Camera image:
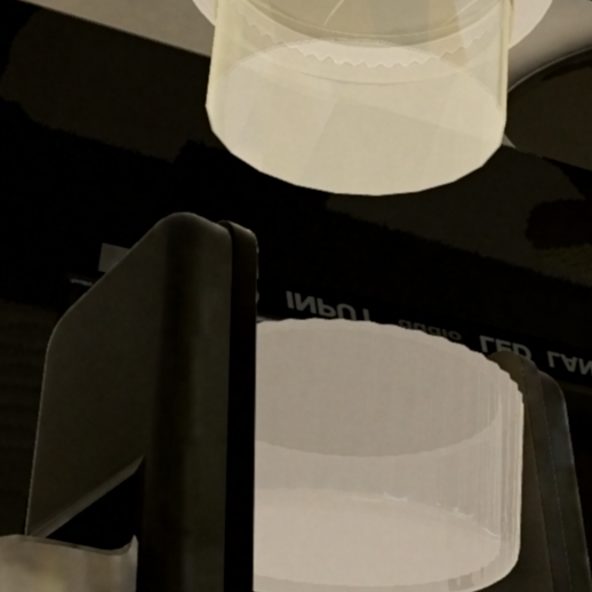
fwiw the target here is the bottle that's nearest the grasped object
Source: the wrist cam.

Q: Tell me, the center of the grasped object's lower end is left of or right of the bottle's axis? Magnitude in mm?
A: Right, 0.6 mm

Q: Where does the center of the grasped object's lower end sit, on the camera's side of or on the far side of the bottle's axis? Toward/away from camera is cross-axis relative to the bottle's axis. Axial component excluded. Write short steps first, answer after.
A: Leading end at (342, 400), bottle at (355, 127)
Gap along the axis ≈ 20.8 mm
Pushed straight on, it lands at (359, 172)
Its miss has a component of 44.5 px away from the camera
Scale that way ≈ 5.94 px/mm
Offset = 44.5 / 5.94 = 7.5 mm
Answer: Far side

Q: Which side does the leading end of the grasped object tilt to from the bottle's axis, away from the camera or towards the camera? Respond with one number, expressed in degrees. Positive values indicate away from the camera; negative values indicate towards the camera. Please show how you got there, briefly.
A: If it were straight, the grasped object would be seen about 73° from end-on
It's seen about 67° from end-on
Its rear end leans 73 - 67 = 6° towards the camera, so its leading end points away from the camera
Answer: +6
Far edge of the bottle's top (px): (350, 195)
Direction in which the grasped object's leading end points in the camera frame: [0.07, -0.91, 0.40]
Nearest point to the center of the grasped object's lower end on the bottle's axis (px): (336, 371)
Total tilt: 7°
